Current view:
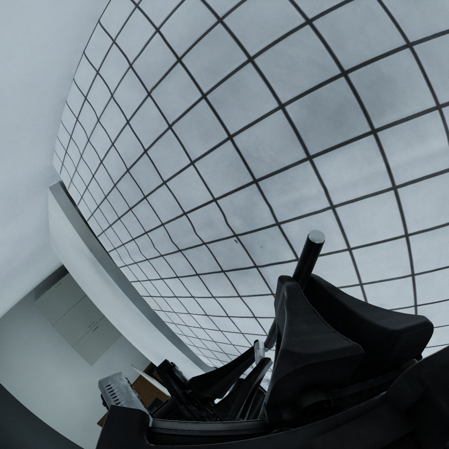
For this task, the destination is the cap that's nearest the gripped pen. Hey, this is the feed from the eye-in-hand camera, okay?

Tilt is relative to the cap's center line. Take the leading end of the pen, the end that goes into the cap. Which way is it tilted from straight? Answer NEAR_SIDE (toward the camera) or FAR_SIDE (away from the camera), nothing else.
FAR_SIDE
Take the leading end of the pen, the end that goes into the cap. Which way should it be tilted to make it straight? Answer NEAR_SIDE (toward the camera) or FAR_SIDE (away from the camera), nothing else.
NEAR_SIDE
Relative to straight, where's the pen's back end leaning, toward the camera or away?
It's leaning toward the camera.
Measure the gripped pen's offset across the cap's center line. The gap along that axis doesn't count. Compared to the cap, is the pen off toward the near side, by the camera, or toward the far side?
Toward the near side, 6.0 mm.
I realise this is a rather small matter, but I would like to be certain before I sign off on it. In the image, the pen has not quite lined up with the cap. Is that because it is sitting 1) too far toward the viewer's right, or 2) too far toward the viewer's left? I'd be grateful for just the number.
1
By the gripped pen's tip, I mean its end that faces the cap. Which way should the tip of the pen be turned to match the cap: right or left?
Right
